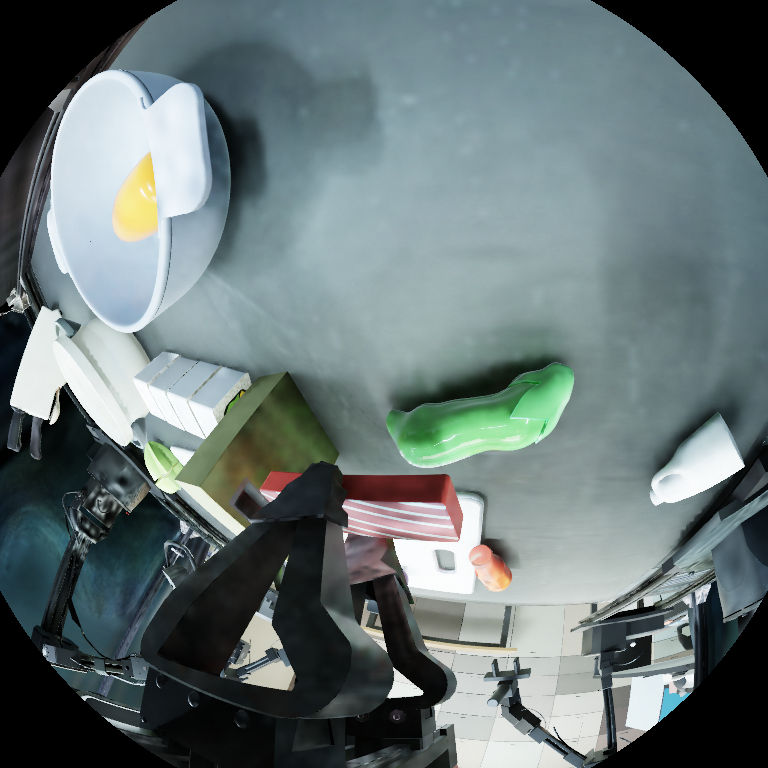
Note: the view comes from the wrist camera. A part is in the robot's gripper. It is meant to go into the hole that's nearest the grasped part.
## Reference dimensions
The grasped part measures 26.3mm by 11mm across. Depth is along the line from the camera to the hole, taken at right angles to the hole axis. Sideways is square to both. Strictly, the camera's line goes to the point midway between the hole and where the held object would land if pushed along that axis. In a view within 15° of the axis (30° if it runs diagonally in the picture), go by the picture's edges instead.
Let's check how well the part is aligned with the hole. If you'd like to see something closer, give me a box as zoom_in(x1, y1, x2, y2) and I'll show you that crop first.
zoom_in(160, 280, 500, 620)
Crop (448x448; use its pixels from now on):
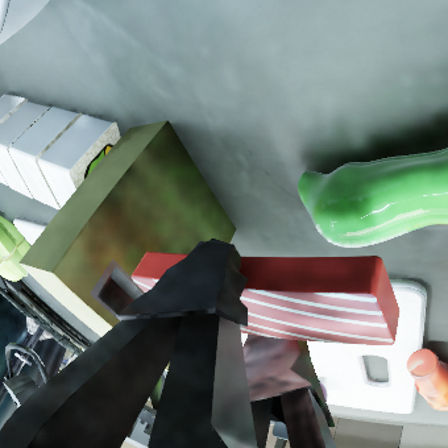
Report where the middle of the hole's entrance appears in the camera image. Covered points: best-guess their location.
x=130, y=303
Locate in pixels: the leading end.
x=159, y=287
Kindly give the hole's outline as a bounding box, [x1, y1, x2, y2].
[97, 266, 159, 337]
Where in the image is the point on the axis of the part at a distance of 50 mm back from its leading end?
x=291, y=301
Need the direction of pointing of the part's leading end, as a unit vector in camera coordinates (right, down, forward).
[-0.89, 0.13, 0.44]
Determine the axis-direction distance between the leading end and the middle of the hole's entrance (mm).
19.5 mm
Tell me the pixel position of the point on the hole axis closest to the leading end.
x=166, y=311
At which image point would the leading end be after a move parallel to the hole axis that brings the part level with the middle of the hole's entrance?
x=123, y=281
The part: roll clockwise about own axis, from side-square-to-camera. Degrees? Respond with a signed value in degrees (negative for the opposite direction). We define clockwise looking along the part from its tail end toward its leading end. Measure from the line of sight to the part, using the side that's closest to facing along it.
31
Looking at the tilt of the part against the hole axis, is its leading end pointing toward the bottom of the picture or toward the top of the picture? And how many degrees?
Down, 1°
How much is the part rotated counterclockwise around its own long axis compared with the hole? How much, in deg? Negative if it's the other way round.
-2
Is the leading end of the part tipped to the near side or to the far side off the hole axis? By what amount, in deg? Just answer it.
Far side, 1°
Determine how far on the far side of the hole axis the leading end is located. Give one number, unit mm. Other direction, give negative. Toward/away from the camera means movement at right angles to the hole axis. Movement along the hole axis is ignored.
-5.3
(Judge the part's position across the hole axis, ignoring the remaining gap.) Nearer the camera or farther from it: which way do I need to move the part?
Farther from it.
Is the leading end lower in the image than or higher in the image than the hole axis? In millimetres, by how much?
Higher, 7.8 mm
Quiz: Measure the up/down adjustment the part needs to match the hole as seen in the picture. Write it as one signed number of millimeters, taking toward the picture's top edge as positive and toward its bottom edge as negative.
-7.8 mm
